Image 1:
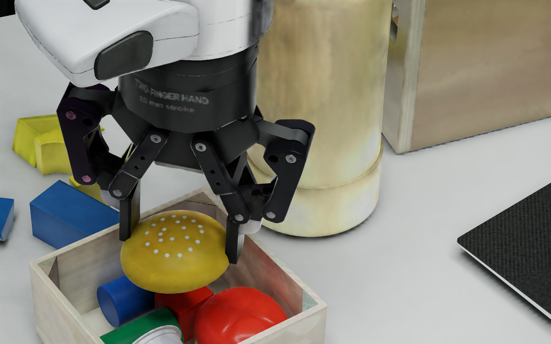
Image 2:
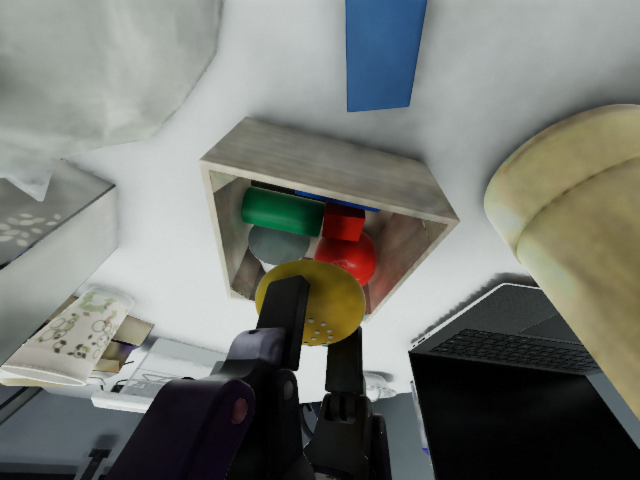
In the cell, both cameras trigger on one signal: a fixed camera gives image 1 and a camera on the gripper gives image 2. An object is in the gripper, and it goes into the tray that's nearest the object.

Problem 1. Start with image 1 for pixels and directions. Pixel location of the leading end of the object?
[177, 259]

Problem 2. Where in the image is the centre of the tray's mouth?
[176, 284]

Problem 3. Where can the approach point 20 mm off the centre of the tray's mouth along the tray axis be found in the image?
[175, 260]

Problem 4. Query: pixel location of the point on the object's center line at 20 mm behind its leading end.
[173, 233]

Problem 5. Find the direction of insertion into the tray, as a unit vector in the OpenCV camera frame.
[-0.03, 0.76, 0.65]

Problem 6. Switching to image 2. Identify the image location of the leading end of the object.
[311, 296]

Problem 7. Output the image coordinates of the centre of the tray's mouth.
[313, 270]

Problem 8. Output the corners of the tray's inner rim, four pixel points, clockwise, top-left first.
[208, 169], [451, 224], [364, 320], [231, 297]

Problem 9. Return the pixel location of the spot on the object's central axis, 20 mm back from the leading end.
[307, 326]

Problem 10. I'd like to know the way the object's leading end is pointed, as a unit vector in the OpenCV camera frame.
[0.07, -0.61, 0.79]

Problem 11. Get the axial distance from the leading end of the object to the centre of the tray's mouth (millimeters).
19.8 mm

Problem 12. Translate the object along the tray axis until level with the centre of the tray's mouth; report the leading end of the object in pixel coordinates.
[314, 270]

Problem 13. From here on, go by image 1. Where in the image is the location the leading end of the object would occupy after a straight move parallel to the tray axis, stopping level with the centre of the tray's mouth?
[177, 283]

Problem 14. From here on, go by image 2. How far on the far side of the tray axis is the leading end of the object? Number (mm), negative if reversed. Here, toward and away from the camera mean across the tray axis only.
0.3

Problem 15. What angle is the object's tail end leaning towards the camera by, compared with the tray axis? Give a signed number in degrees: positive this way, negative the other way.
8

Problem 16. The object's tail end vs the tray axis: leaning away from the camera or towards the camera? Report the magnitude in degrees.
Towards, 8°

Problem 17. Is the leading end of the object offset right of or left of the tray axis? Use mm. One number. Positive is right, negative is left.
0.8
